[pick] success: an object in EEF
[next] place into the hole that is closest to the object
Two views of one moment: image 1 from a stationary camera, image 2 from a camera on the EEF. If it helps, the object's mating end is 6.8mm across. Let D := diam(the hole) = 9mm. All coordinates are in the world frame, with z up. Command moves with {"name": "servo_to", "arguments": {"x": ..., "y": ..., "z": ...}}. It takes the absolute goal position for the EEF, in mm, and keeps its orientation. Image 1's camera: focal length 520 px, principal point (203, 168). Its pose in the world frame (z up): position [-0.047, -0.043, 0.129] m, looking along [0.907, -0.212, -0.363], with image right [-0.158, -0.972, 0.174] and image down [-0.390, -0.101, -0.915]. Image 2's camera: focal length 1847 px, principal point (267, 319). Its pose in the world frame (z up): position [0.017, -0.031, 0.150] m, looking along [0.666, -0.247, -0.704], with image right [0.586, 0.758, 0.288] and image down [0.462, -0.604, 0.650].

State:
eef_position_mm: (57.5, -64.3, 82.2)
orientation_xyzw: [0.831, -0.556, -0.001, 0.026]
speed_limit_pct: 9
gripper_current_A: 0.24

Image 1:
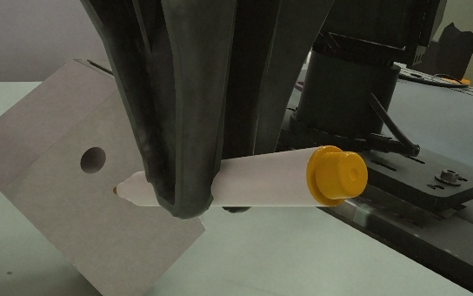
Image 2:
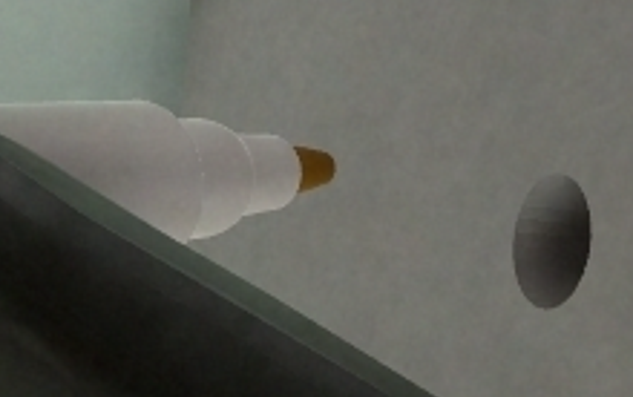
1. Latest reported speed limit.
9%

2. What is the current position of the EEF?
(57.5, -64.3, 82.2)

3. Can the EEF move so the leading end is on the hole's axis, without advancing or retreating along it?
{"name": "servo_to", "arguments": {"x": 58.7, "y": -66.1, "z": 84.5}}
